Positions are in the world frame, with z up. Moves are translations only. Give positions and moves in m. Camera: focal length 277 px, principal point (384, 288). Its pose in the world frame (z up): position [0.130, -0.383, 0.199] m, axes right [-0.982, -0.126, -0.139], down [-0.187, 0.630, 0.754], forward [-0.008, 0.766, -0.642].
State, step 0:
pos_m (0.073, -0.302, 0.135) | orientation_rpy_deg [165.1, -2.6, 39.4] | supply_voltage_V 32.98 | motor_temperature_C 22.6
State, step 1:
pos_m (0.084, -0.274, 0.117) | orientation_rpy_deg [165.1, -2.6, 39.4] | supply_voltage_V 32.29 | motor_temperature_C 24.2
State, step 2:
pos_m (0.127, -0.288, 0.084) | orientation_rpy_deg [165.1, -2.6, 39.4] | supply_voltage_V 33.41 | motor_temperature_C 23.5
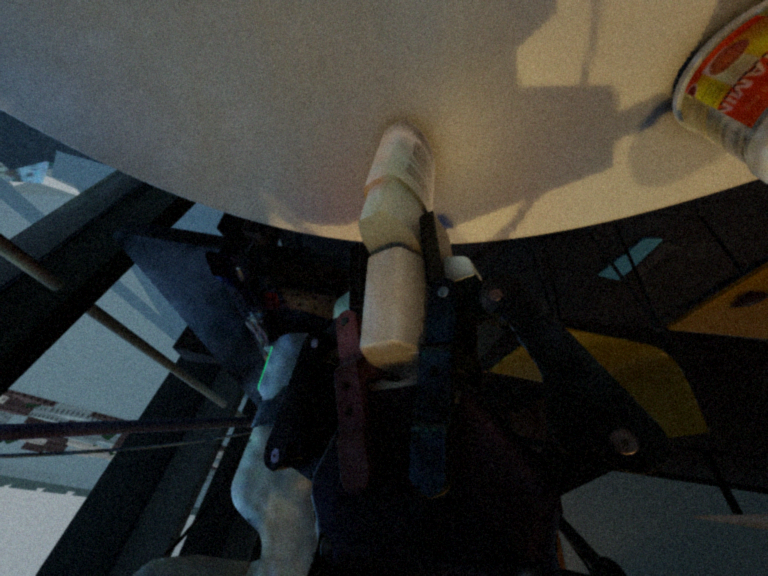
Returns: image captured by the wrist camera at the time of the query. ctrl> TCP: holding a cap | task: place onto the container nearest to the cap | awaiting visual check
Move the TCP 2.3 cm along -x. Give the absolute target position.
(0.104, -0.288, 0.084)
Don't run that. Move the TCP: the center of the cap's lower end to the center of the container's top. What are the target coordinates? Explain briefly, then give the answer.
Now at (0.127, -0.288, 0.084)
Move by (0.009, -0.013, -0.005)
x: 0.127 + 0.009 = 0.136
y: -0.288 - 0.013 = -0.301
z: 0.084 - 0.005 = 0.079
Answer: (0.136, -0.301, 0.079)
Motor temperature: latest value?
23.5 C
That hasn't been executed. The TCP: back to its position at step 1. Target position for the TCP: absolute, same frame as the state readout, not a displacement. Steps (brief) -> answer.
Now at (0.127, -0.288, 0.084)
Move by (-0.043, 0.014, 0.033)
x: 0.127 - 0.043 = 0.084
y: -0.288 + 0.014 = -0.274
z: 0.084 + 0.033 = 0.117
Answer: (0.084, -0.274, 0.117)
